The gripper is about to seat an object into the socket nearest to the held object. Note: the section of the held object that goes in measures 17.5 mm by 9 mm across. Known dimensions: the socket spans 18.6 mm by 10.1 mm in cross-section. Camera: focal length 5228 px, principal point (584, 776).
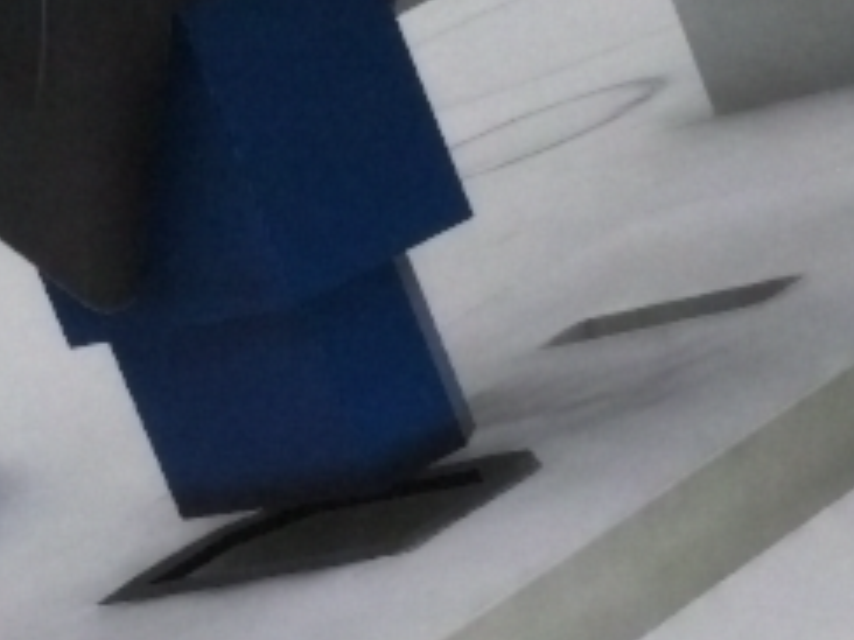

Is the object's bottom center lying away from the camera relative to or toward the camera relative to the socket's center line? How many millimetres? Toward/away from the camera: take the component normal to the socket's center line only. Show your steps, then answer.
Bottom at (344, 471), socket at (332, 523)
Gap along the axis ≈ 1.8 mm
Pushed straight in, it lands at (357, 504)
Its miss has a component of 8.2 px away from the camera
Scale that way ≈ 3.87 px/mm
Offset = 8.2 / 3.87 = 2.1 mm
Final answer: 2.1 mm away
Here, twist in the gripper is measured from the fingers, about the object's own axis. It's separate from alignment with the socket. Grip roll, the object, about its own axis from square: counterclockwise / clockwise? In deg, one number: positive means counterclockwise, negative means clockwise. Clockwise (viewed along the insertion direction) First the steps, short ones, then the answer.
Across its bottom, its midline runs from (277, 507) to (410, 435)
Square in the fingers, that would run from (279, 506) to (407, 436)
So it's rolled about 3° clockwise
Final answer: -3
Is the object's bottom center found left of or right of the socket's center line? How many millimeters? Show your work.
Bottom at (344, 471), socket at (332, 523)
Gap along the axis ≈ 1.8 mm
Pushed straight in, it lands at (357, 504)
Its miss has a component of 30.4 px right
Scale that way ≈ 20.11 px/mm
Offset = 30.4 / 20.11 = 1.5 mm
Final answer: 1.5 mm right
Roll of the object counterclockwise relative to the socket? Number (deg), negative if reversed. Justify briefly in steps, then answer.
Across its bottom, its midline runs from (277, 507) to (410, 435)
Matched to the socket, that would run from (286, 505) to (400, 437)
So it's rolled about 10° clockwise
Final answer: -10
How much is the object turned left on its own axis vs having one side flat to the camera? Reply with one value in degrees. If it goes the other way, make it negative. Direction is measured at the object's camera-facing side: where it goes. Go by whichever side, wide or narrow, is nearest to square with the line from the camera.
-34
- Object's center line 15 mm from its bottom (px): (230, 191)
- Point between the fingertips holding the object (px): (128, 204)
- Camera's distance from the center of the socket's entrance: 26.0 cm
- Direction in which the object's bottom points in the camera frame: [0.36, 0.90, 0.23]
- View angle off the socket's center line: 79 deg
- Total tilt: 1 deg
